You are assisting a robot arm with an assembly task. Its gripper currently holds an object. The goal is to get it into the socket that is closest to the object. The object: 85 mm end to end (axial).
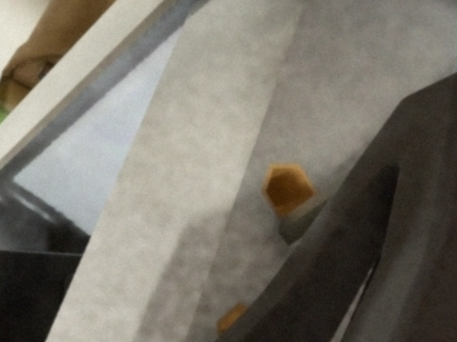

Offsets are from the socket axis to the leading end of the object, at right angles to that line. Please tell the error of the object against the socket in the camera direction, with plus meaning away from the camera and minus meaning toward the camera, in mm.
-3 mm
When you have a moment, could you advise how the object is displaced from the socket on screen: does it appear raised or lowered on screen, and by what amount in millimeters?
Lowered, 6 mm
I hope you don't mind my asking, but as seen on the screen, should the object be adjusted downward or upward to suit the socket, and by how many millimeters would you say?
Upward, 6 mm
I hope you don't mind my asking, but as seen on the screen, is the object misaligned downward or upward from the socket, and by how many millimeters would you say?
Downward, 6 mm
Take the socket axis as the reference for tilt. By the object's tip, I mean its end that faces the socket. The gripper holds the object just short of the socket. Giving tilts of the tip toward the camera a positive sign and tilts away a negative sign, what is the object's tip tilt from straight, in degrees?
+6°
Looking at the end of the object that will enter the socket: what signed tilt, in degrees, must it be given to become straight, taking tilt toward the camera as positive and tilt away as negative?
-6°
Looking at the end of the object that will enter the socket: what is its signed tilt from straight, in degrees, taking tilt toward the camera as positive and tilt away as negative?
6°
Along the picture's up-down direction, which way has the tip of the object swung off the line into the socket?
Downward
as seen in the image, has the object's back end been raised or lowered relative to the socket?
it's been raised.
